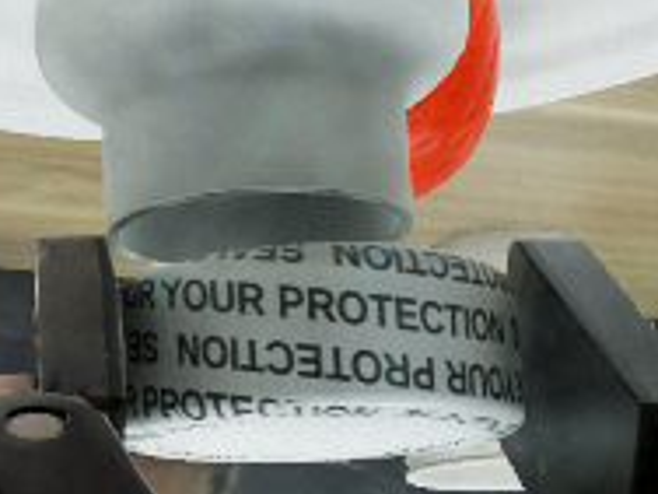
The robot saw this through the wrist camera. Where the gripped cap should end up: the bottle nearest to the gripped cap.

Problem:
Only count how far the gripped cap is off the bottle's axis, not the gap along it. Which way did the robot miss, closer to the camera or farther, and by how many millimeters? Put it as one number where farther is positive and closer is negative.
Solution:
-7 mm
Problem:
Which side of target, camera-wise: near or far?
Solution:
Near.
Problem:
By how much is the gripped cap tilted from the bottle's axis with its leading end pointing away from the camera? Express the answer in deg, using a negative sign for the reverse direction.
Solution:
-2
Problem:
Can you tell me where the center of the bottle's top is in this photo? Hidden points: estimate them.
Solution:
[257, 234]
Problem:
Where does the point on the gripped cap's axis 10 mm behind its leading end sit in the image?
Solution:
[311, 385]
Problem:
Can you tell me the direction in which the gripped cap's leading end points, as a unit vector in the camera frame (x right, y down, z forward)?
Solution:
[-0.01, -0.97, 0.23]
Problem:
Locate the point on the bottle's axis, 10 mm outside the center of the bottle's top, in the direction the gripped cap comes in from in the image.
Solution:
[261, 327]
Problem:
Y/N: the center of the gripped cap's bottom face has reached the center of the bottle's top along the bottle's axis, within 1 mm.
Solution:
no
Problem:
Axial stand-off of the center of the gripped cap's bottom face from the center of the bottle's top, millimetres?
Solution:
8 mm
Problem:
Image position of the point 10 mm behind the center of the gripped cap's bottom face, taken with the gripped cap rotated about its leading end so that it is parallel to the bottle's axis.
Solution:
[310, 385]
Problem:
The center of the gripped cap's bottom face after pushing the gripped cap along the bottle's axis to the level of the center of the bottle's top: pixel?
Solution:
[301, 212]
